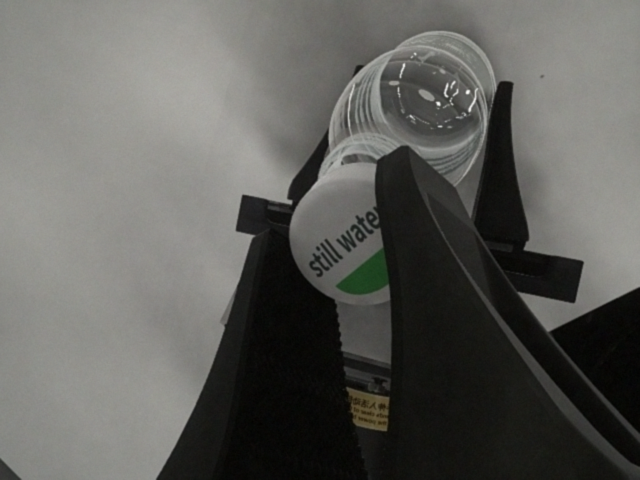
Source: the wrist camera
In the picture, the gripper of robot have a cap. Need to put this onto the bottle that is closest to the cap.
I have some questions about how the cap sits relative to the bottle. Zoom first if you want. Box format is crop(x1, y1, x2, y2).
crop(220, 30, 510, 320)
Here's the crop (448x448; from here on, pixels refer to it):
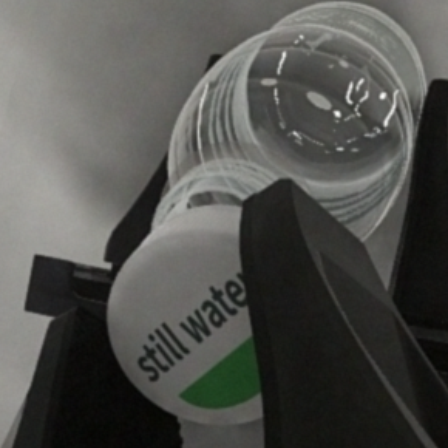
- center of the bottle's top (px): [214, 251]
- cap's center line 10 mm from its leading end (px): [209, 329]
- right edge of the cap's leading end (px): [327, 315]
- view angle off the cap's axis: 27 deg
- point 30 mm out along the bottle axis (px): [165, 315]
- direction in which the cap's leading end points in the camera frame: [0.31, -0.41, 0.86]
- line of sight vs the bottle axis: 24 deg
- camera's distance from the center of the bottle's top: 16.0 cm
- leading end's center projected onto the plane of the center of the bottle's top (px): [258, 249]
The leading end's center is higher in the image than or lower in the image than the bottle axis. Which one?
higher
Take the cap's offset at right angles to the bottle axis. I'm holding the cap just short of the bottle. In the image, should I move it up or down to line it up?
down
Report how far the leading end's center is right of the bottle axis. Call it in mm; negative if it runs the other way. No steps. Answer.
8.1
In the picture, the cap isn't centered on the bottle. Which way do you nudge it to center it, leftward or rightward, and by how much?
Leftward, 8.1 mm
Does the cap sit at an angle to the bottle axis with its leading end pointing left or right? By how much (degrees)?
0 deg
